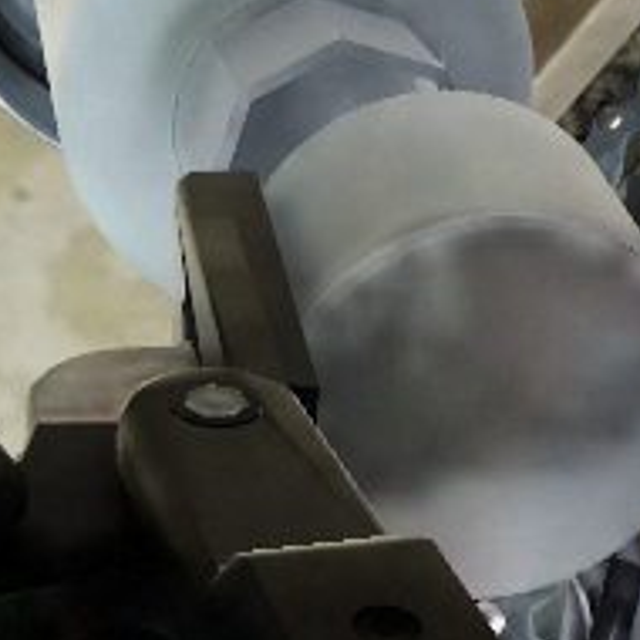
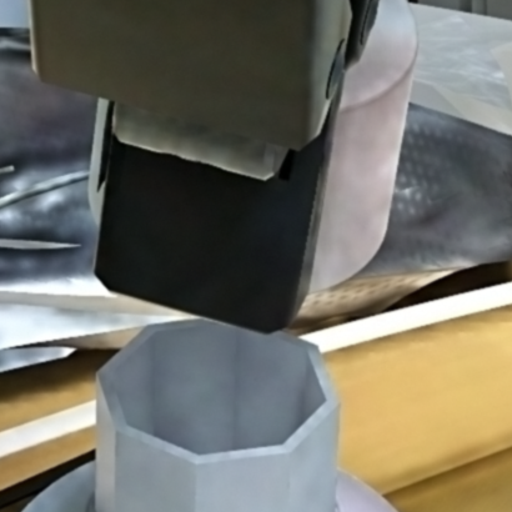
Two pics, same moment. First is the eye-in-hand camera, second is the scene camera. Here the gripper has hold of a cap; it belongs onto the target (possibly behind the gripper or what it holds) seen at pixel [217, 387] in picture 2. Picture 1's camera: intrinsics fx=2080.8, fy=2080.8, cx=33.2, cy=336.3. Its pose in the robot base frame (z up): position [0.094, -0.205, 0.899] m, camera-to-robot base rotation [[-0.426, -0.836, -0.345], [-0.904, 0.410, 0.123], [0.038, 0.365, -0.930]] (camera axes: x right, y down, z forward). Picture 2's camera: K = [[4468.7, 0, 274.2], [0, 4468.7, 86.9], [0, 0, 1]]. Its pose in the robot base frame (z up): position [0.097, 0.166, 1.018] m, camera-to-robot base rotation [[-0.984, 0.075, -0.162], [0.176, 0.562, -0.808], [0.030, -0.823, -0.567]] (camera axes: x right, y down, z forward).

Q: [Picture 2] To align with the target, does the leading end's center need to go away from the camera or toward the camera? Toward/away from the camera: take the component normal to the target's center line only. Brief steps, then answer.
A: Picture 2: leading end at (237, 204), target at (217, 387)
Picture 1: leading end at (426, 270), target at (346, 179)
Let g be the gap along the axis, d the offset away from picture 2's camera, and s the offset to the right in picture 2
s ≈ 1.6 mm
In picture 2 it looks 19.6 mm out along the axis: 0.78 g + 0.62 d = 19.6
In picture 1 it looks 1.8 mm across the axis (right is positive): 0.95 d - 0.31 s = 1.8
Solving: g = 23.2 mm, d = 2.4 mm
So: toward
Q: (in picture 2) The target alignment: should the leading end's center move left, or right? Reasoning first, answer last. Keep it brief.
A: Leading end at (237, 204), target at (217, 387)
Gap along the axis ≈ 23.1 mm
Pushed straight on, it lands at (232, 374)
Its miss has a component of 14.1 px right
Scale that way ≈ 9.1 px/mm
Offset = 14.1 / 9.1 = 1.5 mm
So: left
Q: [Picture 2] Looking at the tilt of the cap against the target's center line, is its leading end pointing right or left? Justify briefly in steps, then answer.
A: Leading end at (237, 204)
10 mm back along its center line: (248, 131)
If it were straight, that would be at (240, 128)
The difference has a component of 8.4 px right
At about 9.44 px/mm, that's 8.4 / 9.44 = 0.9 mm
Its tail end leans asin(0.9 / 10) = 5° that way, so its leading end points left
So: left
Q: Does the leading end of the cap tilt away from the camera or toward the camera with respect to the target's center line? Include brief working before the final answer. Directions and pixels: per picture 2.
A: If it were straight, the cap would be seen about 54° from end-on
It's seen about 51° from end-on
Its tail end leans 54 - 51 = 3° toward the camera, so its leading end points away from the camera
So: away
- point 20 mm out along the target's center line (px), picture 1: (388, 248)
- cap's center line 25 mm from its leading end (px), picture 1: (488, 416)
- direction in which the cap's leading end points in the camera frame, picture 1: [-0.01, -0.45, 0.89]
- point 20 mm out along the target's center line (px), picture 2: (222, 240)
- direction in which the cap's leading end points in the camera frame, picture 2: [-0.12, 0.79, 0.60]
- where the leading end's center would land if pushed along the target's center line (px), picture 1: (374, 188)
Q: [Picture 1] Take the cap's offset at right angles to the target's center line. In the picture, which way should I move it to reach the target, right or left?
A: left
